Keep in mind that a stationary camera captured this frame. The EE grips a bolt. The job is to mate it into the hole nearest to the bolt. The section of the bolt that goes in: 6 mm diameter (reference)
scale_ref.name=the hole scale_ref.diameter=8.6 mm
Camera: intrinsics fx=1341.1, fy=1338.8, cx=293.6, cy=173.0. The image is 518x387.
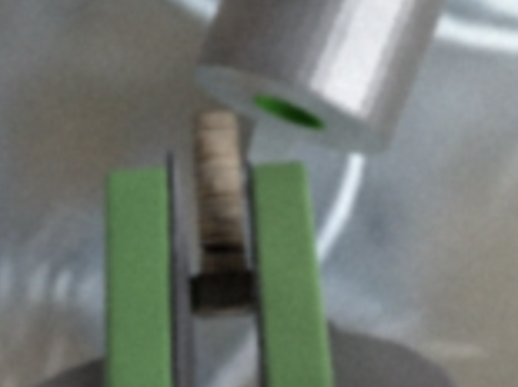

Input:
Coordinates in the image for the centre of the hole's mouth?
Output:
[288, 112]
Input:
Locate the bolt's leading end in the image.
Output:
[214, 114]
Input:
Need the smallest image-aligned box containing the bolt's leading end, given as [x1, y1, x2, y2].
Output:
[190, 108, 238, 120]
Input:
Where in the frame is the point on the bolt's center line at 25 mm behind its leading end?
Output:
[226, 313]
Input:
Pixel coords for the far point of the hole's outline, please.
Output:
[285, 119]
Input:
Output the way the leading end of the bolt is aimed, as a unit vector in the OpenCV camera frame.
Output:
[-0.07, -0.98, 0.20]
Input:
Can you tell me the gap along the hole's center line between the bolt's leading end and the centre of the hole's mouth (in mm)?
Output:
2.9 mm
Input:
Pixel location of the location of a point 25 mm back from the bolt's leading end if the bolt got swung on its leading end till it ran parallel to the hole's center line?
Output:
[136, 299]
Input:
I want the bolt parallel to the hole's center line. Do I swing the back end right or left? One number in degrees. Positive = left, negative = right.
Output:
25.6
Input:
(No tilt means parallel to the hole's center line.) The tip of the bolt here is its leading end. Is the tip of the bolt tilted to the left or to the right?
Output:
The tip is tilted to the left.
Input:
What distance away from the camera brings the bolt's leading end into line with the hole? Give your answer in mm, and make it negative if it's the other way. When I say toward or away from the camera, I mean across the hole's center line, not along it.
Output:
-4.3
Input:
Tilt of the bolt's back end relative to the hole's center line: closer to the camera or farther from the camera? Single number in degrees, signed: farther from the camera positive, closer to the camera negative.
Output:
-3.4
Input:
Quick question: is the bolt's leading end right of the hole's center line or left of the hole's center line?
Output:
left
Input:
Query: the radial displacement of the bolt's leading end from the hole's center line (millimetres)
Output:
9.4 mm
